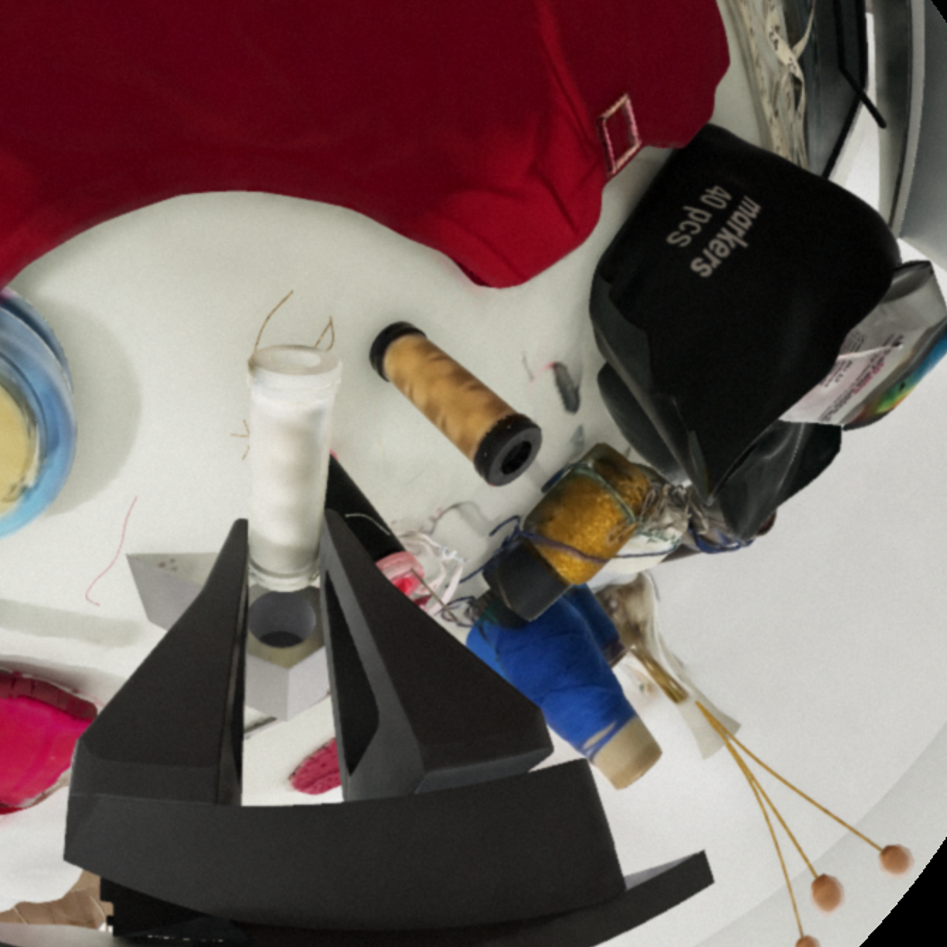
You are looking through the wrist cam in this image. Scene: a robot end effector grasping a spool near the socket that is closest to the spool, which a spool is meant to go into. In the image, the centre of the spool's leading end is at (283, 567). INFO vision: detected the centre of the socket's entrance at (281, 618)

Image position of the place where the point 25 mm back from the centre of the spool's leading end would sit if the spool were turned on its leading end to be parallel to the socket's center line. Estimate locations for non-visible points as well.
(285, 500)

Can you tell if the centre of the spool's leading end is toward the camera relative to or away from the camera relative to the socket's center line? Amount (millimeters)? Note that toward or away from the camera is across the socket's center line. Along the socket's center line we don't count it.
0 mm

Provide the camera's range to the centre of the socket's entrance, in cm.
15.6 cm

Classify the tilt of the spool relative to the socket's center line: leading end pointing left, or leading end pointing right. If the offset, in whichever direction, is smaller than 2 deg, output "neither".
neither

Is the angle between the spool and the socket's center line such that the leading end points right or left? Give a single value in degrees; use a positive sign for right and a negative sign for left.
-1

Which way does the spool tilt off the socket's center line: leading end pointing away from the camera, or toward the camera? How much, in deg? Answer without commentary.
toward, 9 deg

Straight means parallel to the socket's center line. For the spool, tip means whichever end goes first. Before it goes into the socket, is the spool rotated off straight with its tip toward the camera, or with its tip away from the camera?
It's rotated with its tip toward the camera.

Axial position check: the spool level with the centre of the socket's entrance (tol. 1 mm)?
no

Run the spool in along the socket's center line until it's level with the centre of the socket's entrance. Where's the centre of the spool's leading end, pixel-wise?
(282, 617)

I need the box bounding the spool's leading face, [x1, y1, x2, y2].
[246, 543, 320, 593]
